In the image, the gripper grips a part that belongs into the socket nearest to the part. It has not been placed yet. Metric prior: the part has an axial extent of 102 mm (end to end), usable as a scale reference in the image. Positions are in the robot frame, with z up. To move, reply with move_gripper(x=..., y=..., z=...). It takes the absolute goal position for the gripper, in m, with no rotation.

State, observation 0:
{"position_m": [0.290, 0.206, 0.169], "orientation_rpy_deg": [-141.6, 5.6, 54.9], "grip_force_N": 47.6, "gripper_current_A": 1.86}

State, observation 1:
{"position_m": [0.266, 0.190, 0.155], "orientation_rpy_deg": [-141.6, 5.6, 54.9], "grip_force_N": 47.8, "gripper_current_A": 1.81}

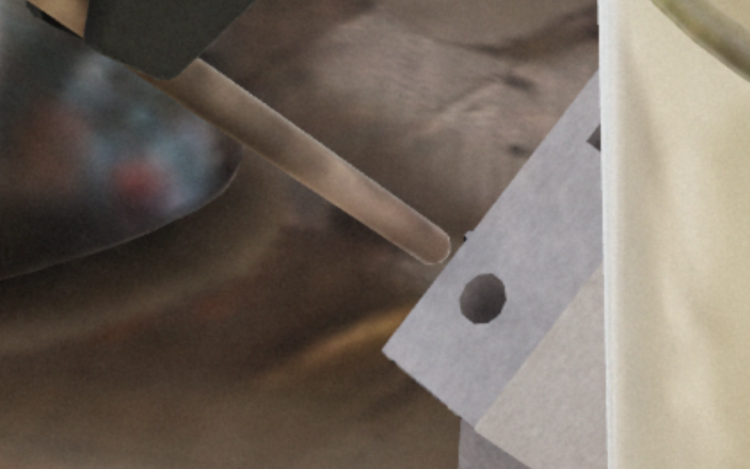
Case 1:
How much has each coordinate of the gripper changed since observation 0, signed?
[-0.024, -0.016, -0.014]
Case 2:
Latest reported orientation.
[-141.6, 5.6, 54.9]
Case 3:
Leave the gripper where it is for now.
move_gripper(x=0.266, y=0.190, z=0.155)
